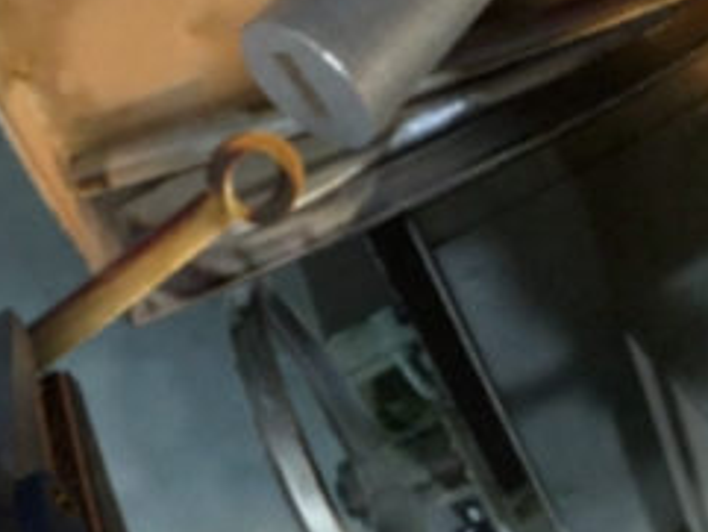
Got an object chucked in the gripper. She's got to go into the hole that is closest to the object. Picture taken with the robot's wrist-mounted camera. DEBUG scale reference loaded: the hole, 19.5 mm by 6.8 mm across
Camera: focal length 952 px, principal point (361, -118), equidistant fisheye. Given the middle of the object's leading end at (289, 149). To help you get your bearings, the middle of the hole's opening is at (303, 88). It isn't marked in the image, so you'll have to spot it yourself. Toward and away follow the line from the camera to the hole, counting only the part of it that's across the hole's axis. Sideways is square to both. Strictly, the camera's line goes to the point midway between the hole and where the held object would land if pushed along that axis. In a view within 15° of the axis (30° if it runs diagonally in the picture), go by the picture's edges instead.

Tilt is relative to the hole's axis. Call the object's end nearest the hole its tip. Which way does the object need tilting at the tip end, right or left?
Left

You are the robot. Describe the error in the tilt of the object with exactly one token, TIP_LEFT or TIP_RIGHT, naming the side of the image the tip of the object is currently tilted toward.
TIP_RIGHT

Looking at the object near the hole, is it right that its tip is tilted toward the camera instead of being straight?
Yes

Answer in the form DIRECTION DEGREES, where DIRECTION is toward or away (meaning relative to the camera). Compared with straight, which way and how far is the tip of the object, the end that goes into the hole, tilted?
toward 8

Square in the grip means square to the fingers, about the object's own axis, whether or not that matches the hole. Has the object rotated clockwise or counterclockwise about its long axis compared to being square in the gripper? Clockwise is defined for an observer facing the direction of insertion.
Counterclockwise

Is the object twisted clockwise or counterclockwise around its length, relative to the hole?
Counterclockwise
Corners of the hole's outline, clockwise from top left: (270, 52), (288, 53), (337, 122), (318, 120)
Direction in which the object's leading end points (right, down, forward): [0.72, -0.53, 0.44]
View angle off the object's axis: 77°
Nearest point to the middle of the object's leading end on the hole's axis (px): (265, 128)
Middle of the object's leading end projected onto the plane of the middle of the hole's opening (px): (327, 107)
